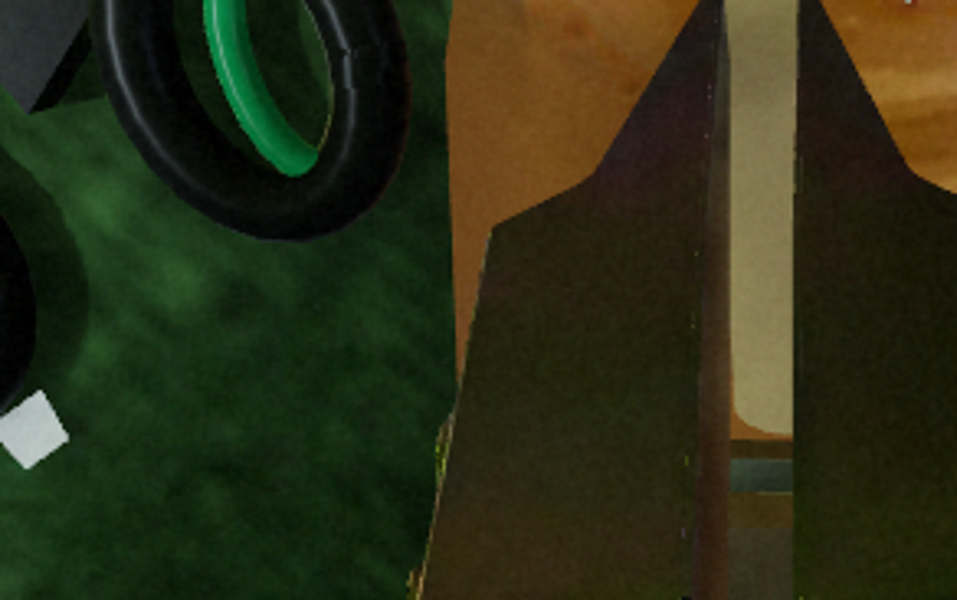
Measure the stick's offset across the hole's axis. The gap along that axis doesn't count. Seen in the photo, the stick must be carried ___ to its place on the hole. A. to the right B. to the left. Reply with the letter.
B
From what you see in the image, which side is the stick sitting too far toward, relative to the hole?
The right
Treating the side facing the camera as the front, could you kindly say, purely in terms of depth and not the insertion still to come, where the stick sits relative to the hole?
Behind it
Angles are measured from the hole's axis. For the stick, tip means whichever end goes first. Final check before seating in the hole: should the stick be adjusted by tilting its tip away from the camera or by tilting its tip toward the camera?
It should be adjusted by tilting its tip 5.4° away from the camera.
